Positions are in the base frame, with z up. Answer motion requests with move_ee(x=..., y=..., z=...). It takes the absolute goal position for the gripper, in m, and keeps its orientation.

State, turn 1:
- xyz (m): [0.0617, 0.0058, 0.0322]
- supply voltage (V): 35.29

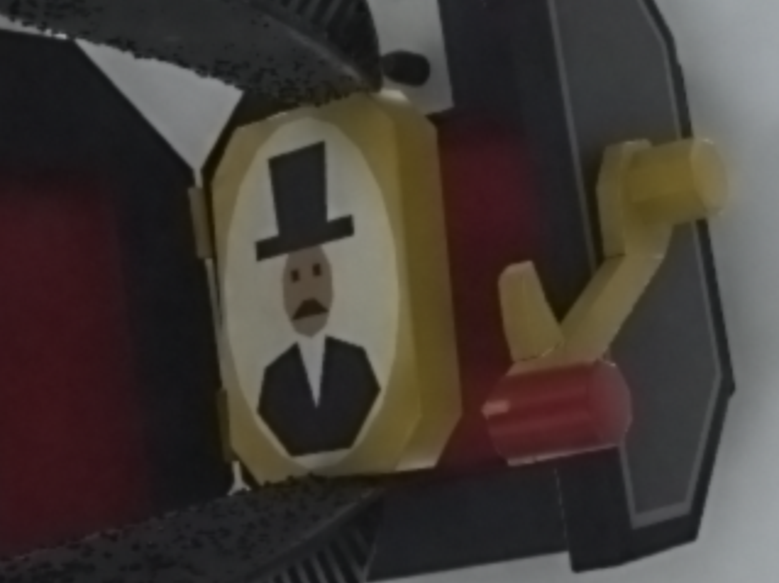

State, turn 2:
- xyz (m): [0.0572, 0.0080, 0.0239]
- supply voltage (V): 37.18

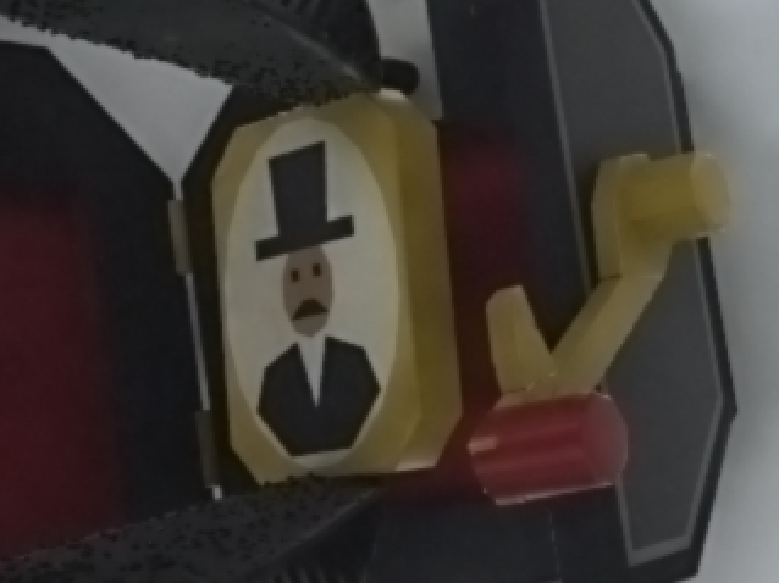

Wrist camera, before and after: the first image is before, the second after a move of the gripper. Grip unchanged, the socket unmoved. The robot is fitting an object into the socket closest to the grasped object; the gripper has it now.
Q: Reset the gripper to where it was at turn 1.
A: move_ee(x=0.0617, y=0.0058, z=0.0322)
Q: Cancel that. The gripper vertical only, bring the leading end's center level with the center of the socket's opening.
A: move_ee(x=0.0572, y=0.0080, z=0.0133)
